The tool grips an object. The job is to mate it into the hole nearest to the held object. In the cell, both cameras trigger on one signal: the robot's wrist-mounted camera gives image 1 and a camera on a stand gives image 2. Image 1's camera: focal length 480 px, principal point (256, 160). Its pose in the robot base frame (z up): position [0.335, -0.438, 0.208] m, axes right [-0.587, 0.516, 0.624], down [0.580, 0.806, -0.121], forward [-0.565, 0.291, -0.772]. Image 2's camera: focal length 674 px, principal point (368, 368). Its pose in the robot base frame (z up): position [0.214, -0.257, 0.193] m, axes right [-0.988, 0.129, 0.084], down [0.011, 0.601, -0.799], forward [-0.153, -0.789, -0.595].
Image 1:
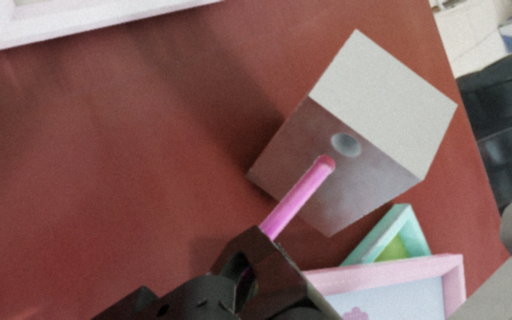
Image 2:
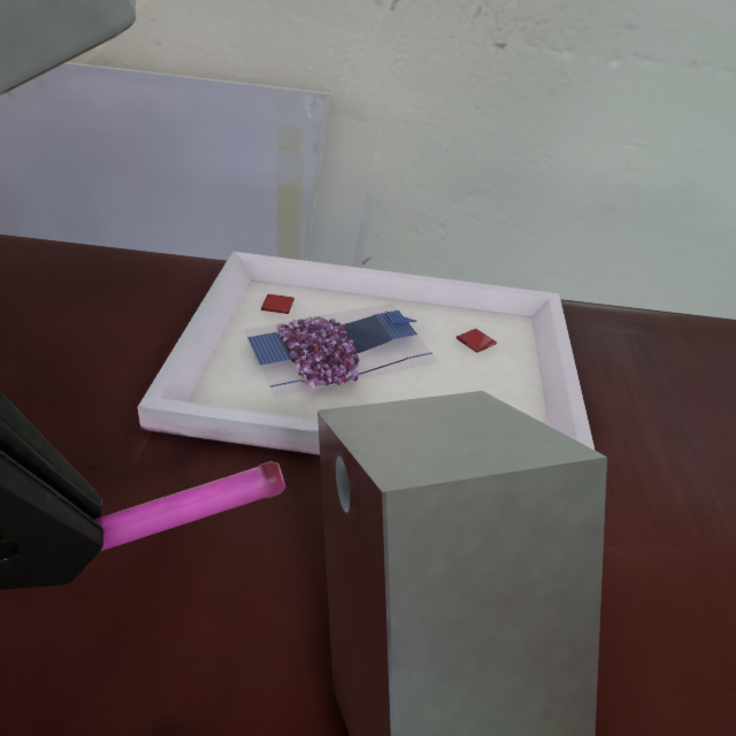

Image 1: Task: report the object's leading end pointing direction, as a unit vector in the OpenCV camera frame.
[0.65, -0.70, 0.31]
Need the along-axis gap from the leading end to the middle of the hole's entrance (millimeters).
13.4
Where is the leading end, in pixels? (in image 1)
(328, 159)
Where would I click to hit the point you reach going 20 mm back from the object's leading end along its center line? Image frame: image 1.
(297, 196)
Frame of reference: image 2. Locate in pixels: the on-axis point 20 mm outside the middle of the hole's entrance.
(255, 497)
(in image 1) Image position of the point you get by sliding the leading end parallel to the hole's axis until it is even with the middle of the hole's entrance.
(342, 137)
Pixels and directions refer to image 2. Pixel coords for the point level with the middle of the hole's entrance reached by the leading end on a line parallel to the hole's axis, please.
(338, 467)
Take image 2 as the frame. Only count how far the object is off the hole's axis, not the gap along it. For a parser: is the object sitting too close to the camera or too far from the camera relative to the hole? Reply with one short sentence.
It is too far from the camera.
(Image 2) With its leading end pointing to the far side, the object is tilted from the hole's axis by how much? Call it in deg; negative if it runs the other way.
-11
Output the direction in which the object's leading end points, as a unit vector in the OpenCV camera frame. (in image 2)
[0.95, -0.29, 0.11]
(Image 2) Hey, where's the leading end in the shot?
(281, 475)
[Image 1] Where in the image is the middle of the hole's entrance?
(345, 145)
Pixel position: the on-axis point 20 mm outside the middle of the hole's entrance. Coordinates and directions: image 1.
(325, 179)
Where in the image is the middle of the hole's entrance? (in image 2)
(342, 484)
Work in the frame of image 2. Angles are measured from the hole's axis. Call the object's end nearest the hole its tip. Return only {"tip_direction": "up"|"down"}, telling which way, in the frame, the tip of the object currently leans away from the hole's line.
{"tip_direction": "up"}
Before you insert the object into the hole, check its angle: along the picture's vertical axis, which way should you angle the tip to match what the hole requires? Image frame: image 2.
Down
